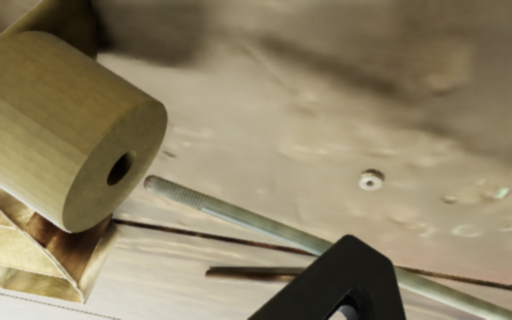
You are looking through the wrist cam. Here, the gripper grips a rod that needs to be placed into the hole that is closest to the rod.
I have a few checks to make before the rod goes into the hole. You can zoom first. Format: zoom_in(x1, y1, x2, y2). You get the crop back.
zoom_in(80, 120, 230, 270)
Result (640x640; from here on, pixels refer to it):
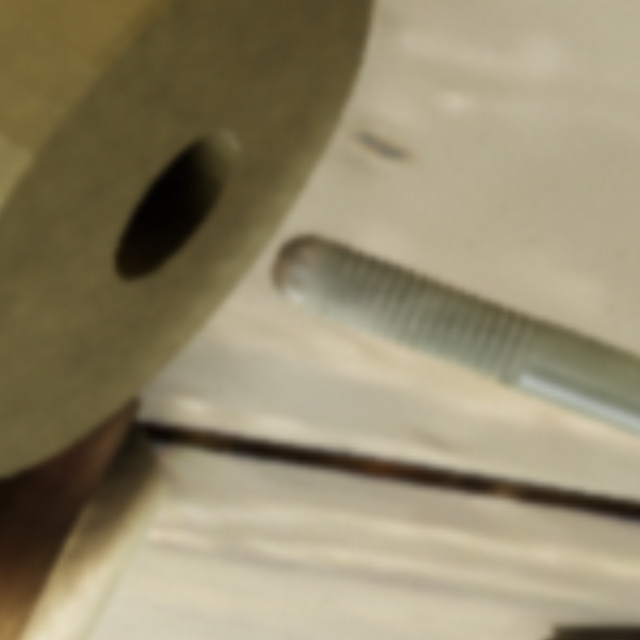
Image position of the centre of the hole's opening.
(177, 205)
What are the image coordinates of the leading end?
(277, 259)
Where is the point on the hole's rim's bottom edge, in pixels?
(122, 279)
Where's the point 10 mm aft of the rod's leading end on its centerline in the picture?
(435, 319)
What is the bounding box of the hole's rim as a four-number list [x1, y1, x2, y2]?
[115, 130, 236, 280]
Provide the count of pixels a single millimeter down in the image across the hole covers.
17.8
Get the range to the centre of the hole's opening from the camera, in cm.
9.6 cm
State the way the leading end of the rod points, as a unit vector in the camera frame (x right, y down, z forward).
[-0.92, -0.37, -0.10]
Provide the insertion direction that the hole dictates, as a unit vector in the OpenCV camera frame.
[-0.84, -0.53, 0.07]
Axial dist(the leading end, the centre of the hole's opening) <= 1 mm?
No
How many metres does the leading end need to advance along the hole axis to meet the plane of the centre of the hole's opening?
0.0055 m
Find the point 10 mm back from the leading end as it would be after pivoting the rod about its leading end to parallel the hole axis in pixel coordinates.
(416, 349)
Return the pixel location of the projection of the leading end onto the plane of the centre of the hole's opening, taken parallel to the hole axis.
(202, 210)
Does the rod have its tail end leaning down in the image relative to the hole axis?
No
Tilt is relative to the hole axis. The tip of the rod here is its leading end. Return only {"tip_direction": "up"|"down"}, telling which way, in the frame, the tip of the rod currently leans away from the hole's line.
{"tip_direction": "down"}
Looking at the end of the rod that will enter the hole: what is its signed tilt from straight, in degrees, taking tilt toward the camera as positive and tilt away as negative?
8°
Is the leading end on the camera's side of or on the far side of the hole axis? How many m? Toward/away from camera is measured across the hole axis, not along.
0.0039 m to the far side
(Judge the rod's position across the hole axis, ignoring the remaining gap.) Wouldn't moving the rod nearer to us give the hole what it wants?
Yes
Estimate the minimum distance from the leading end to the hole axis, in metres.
0.0039
